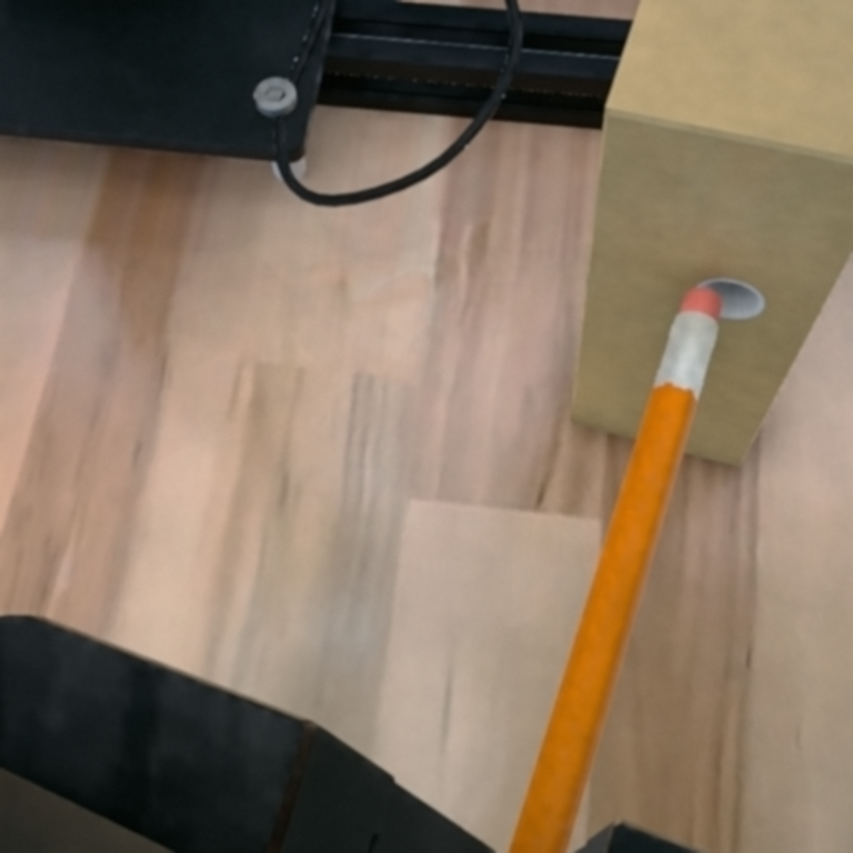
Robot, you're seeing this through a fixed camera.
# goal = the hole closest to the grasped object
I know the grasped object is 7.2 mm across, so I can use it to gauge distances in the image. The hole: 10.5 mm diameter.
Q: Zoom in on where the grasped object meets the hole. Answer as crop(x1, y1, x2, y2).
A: crop(543, 220, 853, 530)
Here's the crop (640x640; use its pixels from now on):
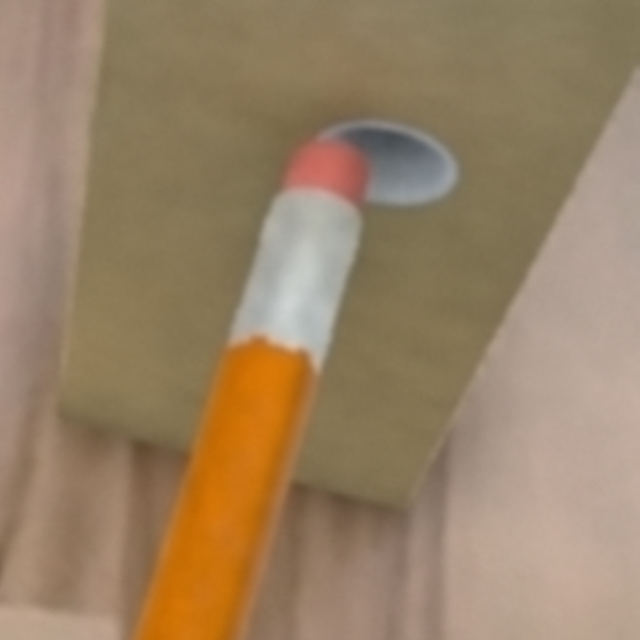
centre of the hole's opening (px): (382, 164)
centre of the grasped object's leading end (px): (333, 158)
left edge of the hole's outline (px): (317, 150)
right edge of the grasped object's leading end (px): (373, 167)
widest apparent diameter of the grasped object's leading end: 80 px
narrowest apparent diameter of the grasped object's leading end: 45 px
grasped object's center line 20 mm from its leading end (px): (269, 371)
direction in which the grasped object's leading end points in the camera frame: [0.35, -0.85, 0.39]
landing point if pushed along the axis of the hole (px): (343, 121)
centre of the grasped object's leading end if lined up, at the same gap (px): (373, 200)
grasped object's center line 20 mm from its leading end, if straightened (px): (276, 378)
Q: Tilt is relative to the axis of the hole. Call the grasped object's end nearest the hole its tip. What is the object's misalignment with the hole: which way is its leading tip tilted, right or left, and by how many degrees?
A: Right, 2 degrees
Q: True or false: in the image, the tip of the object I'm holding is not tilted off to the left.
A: True
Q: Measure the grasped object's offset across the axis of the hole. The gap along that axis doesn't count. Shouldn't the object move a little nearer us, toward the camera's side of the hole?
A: No
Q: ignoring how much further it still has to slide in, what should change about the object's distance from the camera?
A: make it farther
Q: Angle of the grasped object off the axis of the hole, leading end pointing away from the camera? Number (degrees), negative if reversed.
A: 2
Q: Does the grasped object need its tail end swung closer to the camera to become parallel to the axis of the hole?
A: no
